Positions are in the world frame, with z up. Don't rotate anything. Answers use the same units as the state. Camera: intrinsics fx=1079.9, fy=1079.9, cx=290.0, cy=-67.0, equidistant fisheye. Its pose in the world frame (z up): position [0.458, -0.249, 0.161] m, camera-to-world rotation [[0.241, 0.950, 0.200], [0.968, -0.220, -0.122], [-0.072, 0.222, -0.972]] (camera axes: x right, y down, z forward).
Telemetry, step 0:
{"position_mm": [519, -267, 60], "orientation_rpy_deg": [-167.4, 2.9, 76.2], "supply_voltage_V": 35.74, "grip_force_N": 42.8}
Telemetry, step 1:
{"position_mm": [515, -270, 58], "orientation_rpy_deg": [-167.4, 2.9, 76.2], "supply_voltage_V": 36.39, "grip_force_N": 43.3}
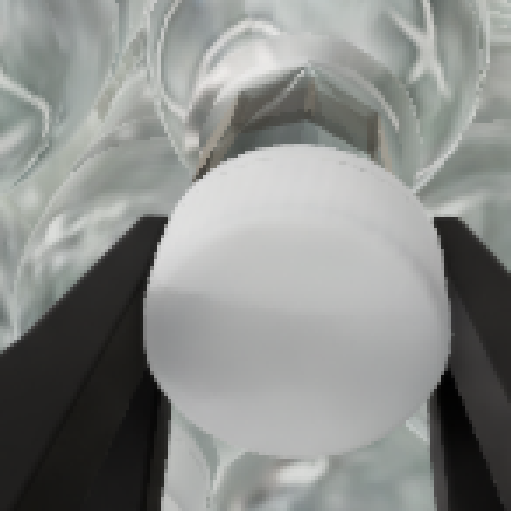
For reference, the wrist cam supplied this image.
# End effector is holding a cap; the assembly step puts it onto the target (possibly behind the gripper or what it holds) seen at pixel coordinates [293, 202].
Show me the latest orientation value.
[-167.4, 2.9, 76.2]

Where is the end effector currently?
[515, -270, 58]

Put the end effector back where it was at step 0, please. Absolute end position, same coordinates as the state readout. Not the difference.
[519, -267, 60]

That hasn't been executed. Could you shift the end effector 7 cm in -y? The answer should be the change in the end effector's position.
[0, -70, 0]
